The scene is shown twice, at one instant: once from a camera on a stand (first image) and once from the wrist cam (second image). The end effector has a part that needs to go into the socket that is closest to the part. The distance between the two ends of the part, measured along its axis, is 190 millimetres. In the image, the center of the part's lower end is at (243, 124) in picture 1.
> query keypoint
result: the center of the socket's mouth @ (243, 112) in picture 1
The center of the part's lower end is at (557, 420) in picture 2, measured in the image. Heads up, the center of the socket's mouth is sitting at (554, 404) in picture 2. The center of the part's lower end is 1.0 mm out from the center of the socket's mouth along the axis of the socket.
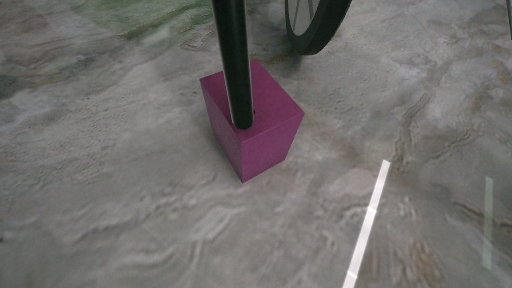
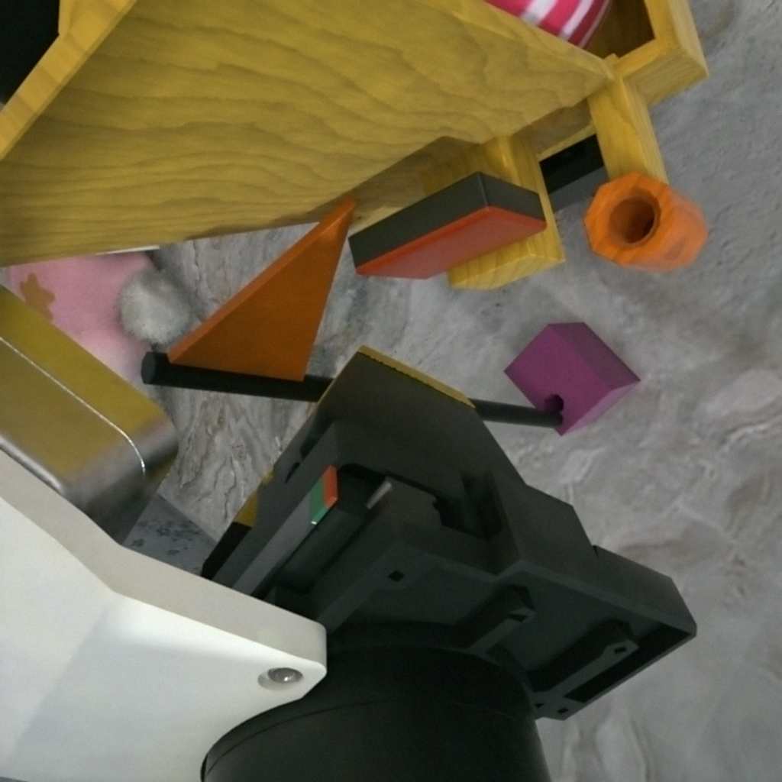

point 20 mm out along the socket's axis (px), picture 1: (243, 74)
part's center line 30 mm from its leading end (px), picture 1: (233, 46)
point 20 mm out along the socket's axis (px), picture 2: (536, 409)
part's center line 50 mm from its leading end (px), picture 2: (493, 411)
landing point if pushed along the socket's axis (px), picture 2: (557, 419)
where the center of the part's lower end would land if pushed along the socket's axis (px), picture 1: (243, 126)

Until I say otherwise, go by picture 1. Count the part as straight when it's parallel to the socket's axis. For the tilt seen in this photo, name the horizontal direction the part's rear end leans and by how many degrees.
Left, 6°

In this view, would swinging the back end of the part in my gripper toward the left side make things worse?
Yes

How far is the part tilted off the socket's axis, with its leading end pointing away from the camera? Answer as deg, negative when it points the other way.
-13

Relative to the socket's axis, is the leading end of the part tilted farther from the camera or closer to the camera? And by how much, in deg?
closer, 13°

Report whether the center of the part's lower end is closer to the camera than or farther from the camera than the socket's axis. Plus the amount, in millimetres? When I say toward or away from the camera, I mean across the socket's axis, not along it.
closer, 7.2 mm

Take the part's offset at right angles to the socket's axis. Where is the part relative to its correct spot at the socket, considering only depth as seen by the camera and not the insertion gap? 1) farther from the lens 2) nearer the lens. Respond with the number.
2
